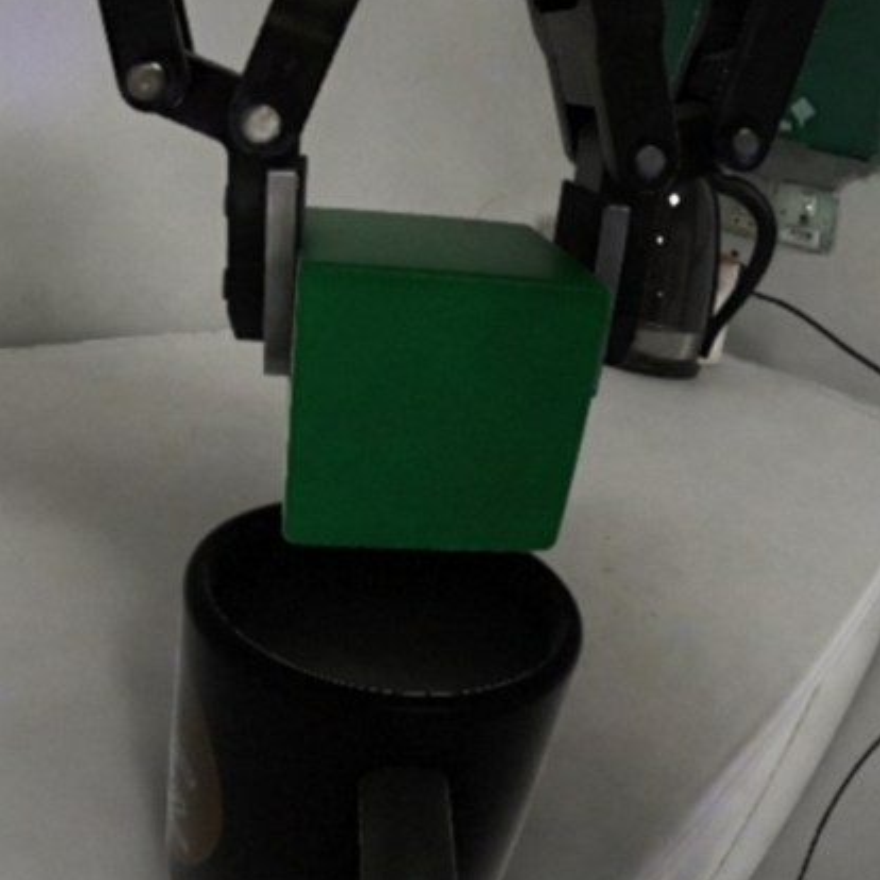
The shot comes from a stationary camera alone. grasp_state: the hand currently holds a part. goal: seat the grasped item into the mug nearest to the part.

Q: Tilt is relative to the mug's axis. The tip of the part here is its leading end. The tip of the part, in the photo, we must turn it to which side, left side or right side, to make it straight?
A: left

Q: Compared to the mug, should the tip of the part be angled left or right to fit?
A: Left.

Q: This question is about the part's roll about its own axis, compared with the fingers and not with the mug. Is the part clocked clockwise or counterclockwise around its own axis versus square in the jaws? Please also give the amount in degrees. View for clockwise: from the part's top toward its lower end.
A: 0.6 degrees counterclockwise

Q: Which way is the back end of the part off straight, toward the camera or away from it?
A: Toward the camera, by 6.6°.

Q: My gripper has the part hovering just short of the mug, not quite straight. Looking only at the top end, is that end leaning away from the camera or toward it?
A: Toward the camera.

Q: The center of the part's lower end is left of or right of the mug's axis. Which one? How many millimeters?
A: 0.1 mm right

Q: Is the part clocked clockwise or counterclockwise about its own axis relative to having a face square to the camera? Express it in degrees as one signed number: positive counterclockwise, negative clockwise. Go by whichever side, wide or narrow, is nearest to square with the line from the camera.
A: 10.9
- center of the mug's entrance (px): (388, 579)
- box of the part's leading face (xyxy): [281, 423, 556, 555]
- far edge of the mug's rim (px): (401, 506)
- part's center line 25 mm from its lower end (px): (421, 367)
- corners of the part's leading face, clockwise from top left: (284, 423), (497, 434), (556, 555), (281, 547)
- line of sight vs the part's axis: 61.0 degrees
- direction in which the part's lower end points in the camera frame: [-0.06, 0.90, 0.44]
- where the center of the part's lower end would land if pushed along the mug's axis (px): (388, 580)
